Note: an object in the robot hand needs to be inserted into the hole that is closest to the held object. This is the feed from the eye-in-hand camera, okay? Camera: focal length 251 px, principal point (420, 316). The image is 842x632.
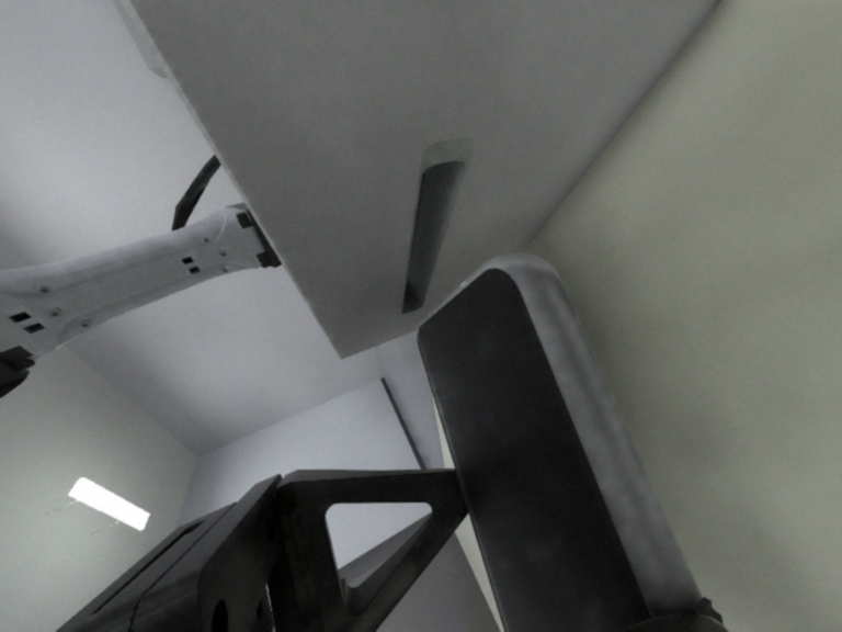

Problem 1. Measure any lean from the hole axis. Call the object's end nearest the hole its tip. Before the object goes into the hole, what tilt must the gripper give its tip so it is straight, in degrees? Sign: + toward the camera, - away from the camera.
-6°
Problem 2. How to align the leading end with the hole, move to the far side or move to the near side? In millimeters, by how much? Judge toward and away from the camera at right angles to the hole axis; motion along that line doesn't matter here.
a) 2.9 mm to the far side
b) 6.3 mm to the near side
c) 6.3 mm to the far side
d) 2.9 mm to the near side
d
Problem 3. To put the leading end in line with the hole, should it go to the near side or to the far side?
near side
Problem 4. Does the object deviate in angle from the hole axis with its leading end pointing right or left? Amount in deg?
right, 10°
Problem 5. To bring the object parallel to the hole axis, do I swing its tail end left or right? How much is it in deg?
right, 10°
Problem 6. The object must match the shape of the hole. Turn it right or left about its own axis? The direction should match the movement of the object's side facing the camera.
left
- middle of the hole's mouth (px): (422, 265)
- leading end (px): (452, 297)
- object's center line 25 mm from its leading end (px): (477, 367)
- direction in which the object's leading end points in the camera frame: [-0.29, -0.94, 0.20]
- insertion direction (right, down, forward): [-0.42, -0.85, 0.33]
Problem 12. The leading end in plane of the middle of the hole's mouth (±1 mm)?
no
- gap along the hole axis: 15.0 mm
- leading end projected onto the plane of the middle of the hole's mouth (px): (434, 263)
